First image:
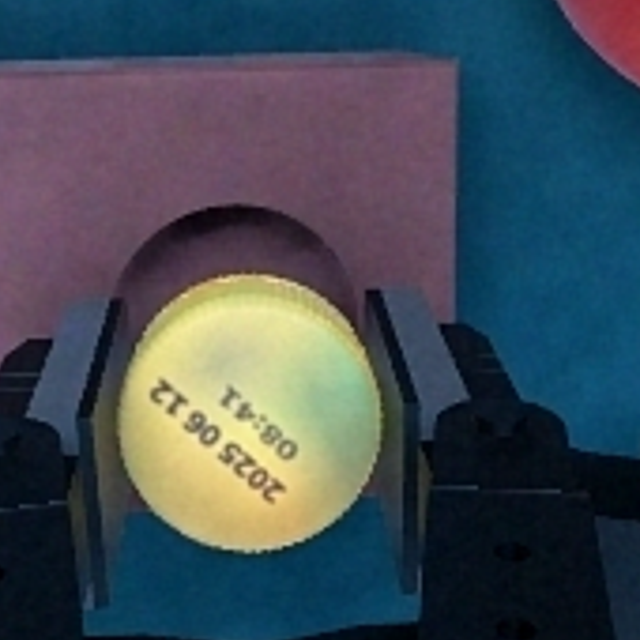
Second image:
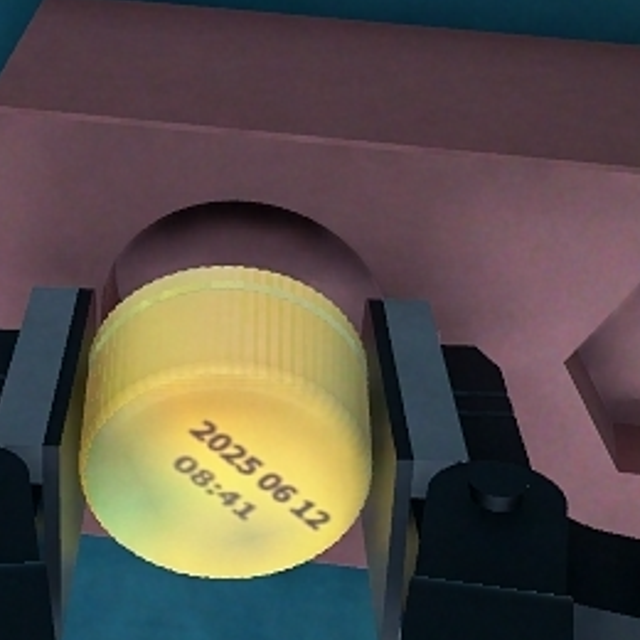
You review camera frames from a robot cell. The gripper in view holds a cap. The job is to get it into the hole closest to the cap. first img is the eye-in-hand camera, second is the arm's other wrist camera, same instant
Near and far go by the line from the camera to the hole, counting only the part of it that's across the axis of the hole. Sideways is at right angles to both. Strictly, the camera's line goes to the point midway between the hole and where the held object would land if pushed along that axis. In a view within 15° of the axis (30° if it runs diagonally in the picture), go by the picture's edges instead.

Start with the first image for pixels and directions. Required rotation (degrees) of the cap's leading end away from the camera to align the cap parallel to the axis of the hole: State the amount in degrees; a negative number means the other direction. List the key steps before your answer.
If it were straight, the cap would be seen about 19° from end-on
It's seen about 12° from end-on
Its tail end leans 19 - 12 = 7° closer to the camera, so its leading end points farther from the camera
Answer: -7

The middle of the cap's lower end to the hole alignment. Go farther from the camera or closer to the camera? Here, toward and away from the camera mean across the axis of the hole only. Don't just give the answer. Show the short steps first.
The first image: leading end at (249, 395), hole at (234, 329)
The second image: leading end at (227, 376), hole at (243, 327)
Let g be the gap along the axis, d the offset away from the first image's camera, and s the offset to the right in the first image
s ≈ -1.5 mm
In the first image it looks 8.3 mm out along the axis: 0.27 g + 0.96 d + 0.02 s = 8.3
In the second image it looks 5.6 mm out along the axis: 0.56 g - 0.73 d + 0.39 s = 5.6
Solving: g = 16.4 mm, d = 4.1 mm
Answer: Closer

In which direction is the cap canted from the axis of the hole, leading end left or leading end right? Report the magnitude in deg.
Right, 4°
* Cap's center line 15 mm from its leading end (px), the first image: (250, 423)
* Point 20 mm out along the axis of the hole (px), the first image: (252, 371)
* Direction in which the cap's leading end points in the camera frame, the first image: [-0.03, -0.16, 0.99]
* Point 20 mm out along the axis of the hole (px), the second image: (221, 427)
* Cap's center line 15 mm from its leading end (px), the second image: (225, 472)
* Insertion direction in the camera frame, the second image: [0.14, -0.50, 0.85]
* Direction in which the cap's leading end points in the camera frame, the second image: [0.03, -0.59, 0.80]
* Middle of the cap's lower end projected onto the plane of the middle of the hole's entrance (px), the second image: (245, 297)
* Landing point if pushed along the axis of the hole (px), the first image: (235, 359)
